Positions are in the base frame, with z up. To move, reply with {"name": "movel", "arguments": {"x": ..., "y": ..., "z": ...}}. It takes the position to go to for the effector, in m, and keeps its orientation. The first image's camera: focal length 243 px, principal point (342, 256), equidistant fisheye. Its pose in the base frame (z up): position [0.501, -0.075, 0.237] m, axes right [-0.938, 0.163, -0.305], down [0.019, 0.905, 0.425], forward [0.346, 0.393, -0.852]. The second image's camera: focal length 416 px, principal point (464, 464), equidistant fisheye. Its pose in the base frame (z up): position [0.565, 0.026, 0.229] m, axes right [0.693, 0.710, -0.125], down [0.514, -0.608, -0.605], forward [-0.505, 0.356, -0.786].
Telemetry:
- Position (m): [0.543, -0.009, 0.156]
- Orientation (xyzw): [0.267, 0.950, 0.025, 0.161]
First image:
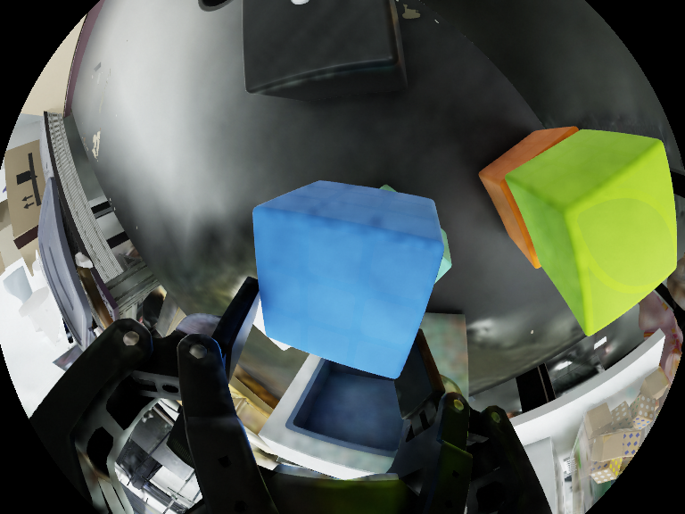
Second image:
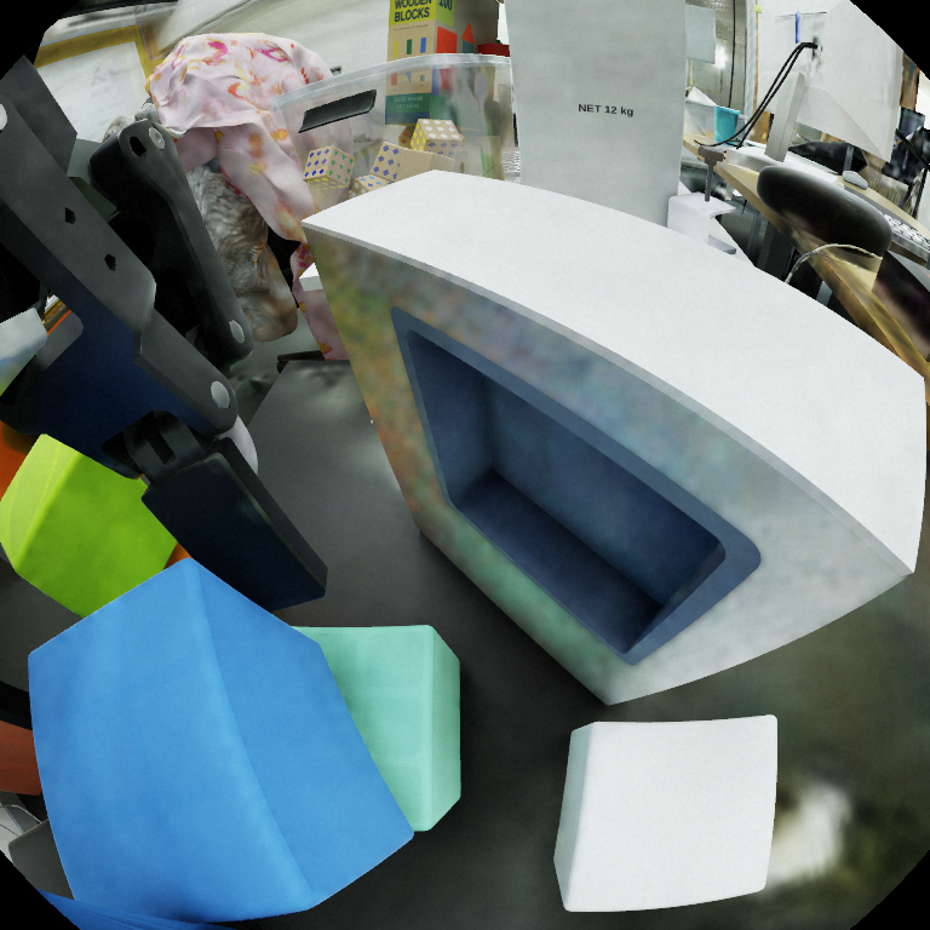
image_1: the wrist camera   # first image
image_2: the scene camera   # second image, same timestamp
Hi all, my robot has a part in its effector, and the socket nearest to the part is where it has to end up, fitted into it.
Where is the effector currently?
[0.543, -0.009, 0.156]
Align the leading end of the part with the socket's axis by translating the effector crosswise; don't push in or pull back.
{"name": "movel", "arguments": {"x": 0.542, "y": -0.009, "z": 0.163}}
